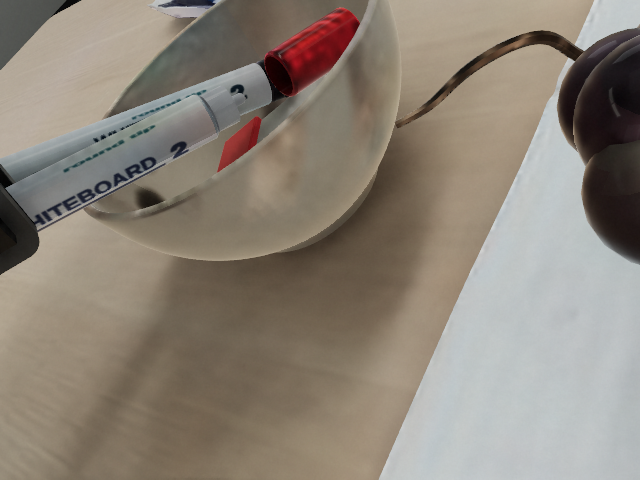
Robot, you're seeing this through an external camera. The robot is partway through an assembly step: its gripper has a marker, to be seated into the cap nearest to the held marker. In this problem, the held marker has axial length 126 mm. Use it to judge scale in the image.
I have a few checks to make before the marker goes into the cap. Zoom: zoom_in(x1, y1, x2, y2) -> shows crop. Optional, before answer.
zoom_in(120, 10, 350, 240)
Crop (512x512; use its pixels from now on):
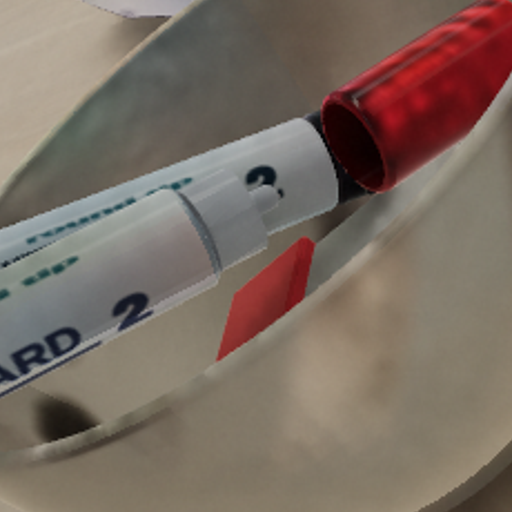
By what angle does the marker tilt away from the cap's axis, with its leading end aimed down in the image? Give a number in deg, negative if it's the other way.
6
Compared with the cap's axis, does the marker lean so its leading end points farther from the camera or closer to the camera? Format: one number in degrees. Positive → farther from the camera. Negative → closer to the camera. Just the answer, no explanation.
-5
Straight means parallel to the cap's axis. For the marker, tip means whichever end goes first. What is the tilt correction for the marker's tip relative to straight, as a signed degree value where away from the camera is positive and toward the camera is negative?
+5°
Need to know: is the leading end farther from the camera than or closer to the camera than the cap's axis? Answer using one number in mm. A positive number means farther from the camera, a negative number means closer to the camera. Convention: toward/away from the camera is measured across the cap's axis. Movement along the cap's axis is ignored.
-0.1
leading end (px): x=277, y=192
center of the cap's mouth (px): x=353, y=146
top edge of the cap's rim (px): x=327, y=104
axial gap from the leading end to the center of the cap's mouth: 13.1 mm
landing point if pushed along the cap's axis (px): x=351, y=143
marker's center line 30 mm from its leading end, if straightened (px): x=90, y=316
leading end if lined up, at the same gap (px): x=279, y=196
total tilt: 8°
